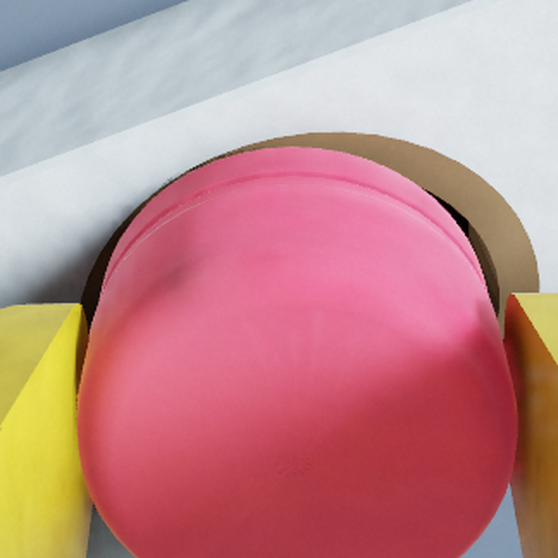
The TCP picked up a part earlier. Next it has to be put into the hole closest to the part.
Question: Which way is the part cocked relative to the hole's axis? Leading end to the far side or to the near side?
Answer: far side
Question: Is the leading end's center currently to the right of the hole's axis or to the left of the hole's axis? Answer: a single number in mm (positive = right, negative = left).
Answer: -1.3
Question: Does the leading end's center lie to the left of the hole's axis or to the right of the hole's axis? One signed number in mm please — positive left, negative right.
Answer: 1.3
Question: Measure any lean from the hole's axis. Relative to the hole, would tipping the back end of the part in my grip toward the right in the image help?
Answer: Yes
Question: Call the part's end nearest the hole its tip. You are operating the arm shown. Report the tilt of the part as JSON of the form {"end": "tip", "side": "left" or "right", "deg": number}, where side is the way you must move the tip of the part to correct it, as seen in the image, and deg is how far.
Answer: {"end": "tip", "side": "left", "deg": 6}
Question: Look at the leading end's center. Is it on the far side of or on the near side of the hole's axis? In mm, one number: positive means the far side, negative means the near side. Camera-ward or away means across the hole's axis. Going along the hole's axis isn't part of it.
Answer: -4.1
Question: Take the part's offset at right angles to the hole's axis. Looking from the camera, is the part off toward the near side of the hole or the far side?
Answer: Near side
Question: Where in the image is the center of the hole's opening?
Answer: (312, 326)
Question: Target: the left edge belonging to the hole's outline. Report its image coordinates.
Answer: (124, 365)
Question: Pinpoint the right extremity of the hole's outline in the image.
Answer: (499, 286)
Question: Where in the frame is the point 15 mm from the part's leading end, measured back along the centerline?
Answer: (296, 444)
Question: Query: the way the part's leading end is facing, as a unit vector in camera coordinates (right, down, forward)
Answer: [0.02, -0.34, 0.94]
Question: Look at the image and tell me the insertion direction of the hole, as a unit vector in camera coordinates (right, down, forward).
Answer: [-0.10, -0.45, 0.89]
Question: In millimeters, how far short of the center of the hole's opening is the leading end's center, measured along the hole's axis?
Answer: 2.8 mm
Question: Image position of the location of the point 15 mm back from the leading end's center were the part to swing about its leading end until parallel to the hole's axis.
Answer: (322, 464)
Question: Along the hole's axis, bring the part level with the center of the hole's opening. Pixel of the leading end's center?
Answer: (288, 292)
